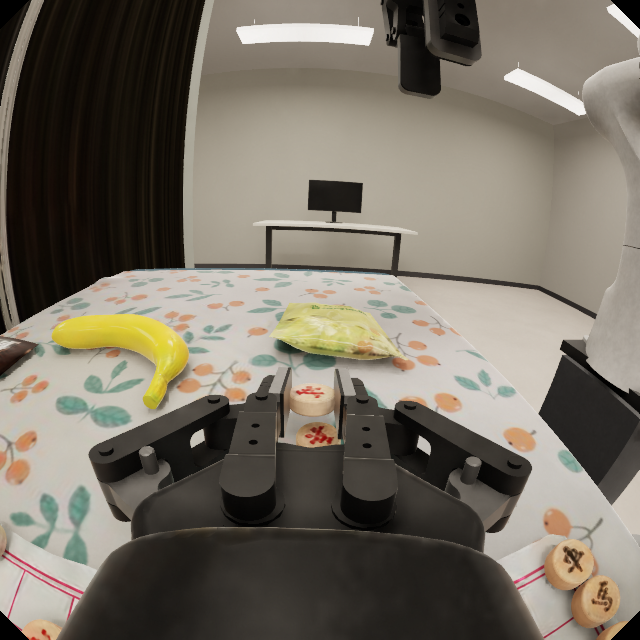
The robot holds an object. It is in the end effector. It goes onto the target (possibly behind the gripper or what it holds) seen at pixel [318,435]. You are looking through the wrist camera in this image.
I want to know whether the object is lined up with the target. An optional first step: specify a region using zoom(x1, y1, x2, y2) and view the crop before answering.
zoom(280, 360, 390, 470)
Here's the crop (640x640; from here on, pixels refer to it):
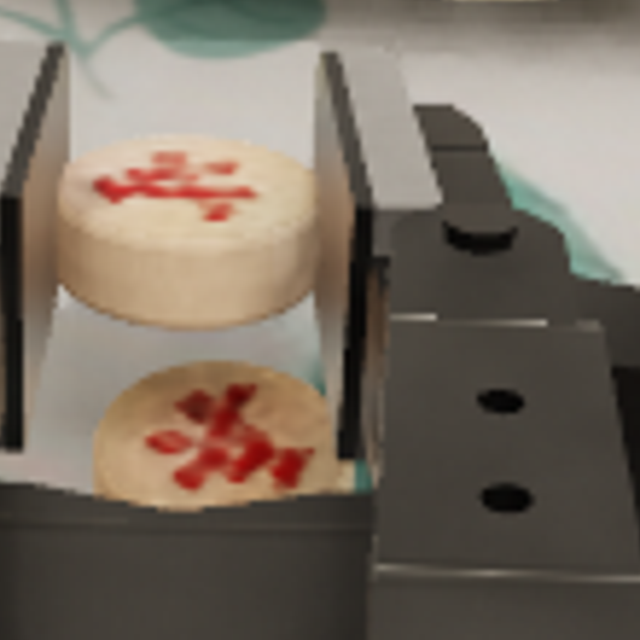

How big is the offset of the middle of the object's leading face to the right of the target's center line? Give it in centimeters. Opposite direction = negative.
-0.42

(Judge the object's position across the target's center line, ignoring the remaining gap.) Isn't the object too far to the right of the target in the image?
No

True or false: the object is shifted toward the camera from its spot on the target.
False

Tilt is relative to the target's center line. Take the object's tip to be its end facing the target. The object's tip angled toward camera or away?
toward

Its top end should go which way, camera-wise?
Toward the camera.

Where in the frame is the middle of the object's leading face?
[187, 274]

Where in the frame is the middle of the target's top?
[224, 437]

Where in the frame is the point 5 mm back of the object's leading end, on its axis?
[188, 225]

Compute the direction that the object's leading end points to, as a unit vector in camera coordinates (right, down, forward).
[-0.03, 0.99, 0.16]

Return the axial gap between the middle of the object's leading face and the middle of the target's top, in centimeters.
1.59

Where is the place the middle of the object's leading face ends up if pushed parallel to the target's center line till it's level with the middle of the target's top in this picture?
[181, 401]
